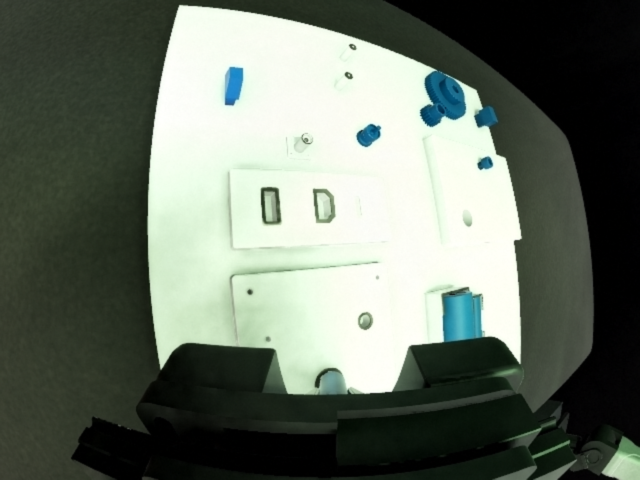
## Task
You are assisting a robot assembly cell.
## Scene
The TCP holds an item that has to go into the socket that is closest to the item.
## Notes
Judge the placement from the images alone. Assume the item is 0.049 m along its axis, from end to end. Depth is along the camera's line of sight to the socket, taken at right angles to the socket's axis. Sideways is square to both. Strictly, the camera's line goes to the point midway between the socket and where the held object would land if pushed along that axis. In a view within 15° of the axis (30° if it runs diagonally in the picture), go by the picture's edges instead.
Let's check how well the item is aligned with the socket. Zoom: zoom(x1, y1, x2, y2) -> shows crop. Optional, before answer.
zoom(290, 310, 390, 410)
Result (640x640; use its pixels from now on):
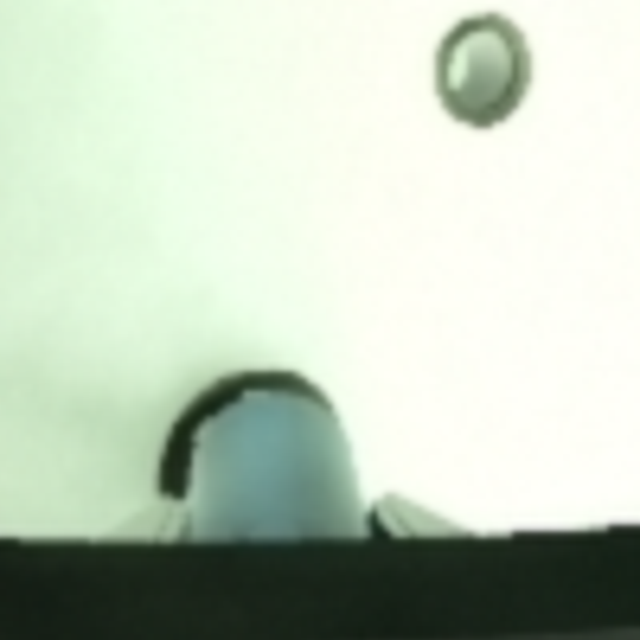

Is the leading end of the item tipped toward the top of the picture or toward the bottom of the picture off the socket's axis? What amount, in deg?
14° up

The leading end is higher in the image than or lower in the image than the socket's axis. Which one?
Higher

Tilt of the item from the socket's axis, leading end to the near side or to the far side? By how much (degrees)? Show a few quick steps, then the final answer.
Leading end at (273, 467)
20 mm back along its center line: (276, 528)
If it were straight, that would be at (378, 525)
The difference has a component of 71.1 px to the near side
At about 9.05 px/mm, that's 71.1 / 9.05 = 7.9 mm
Its tail end leans asin(7.9 / 20) = 23° that way, so its leading end points to the far side
So: 23° to the far side

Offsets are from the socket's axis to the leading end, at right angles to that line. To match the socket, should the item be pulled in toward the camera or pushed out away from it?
Pushed out
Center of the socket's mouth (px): (256, 469)
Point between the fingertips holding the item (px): (268, 535)
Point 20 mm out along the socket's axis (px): (354, 526)
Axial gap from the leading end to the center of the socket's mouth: 7.6 mm
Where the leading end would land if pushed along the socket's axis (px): (238, 447)
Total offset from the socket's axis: 3.5 mm
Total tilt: 27°
